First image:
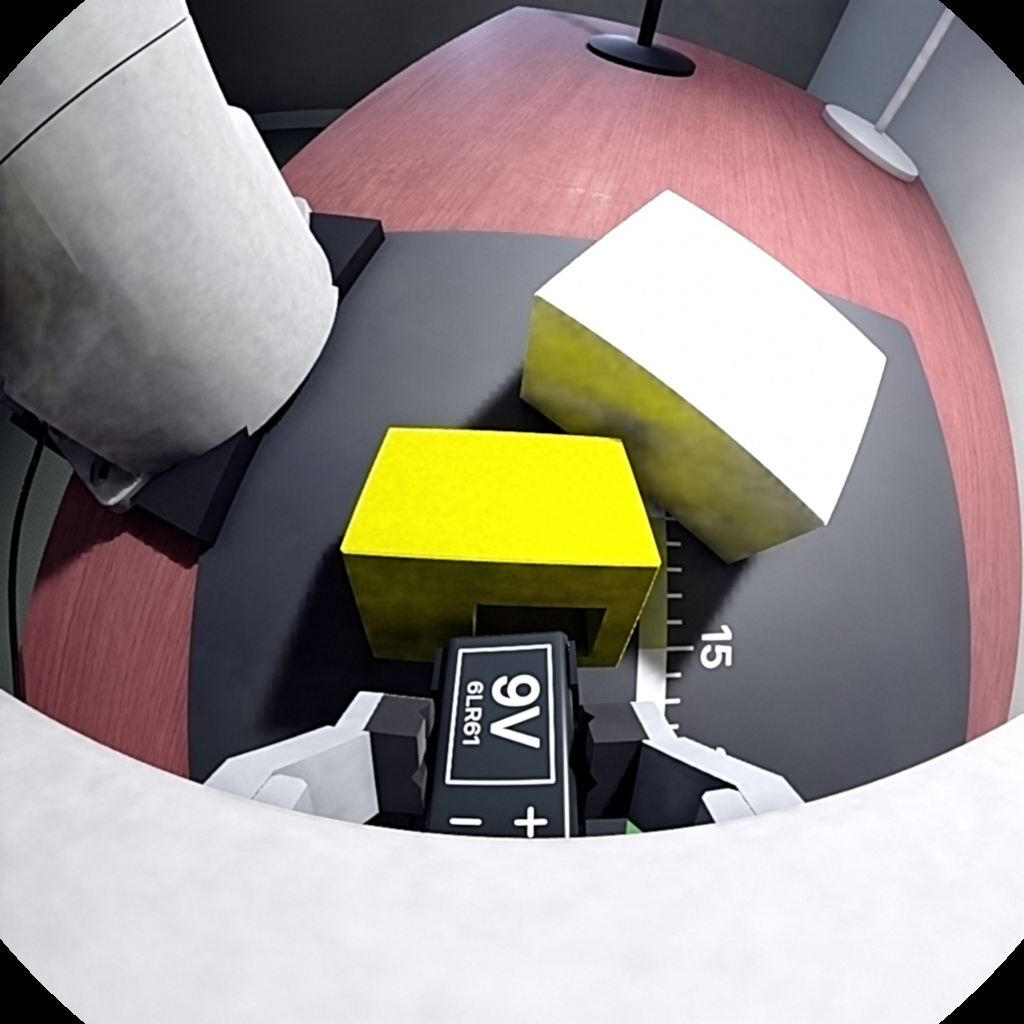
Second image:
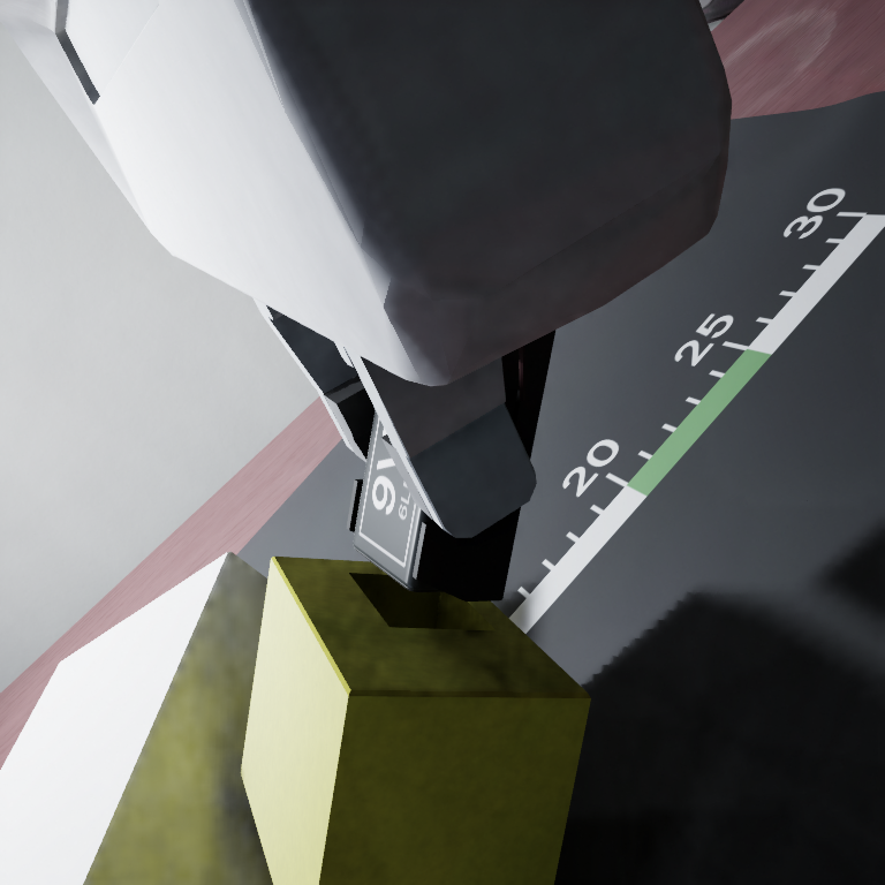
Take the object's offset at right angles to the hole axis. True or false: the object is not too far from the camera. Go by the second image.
True

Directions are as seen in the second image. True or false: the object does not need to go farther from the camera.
False

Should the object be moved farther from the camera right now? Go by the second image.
Yes
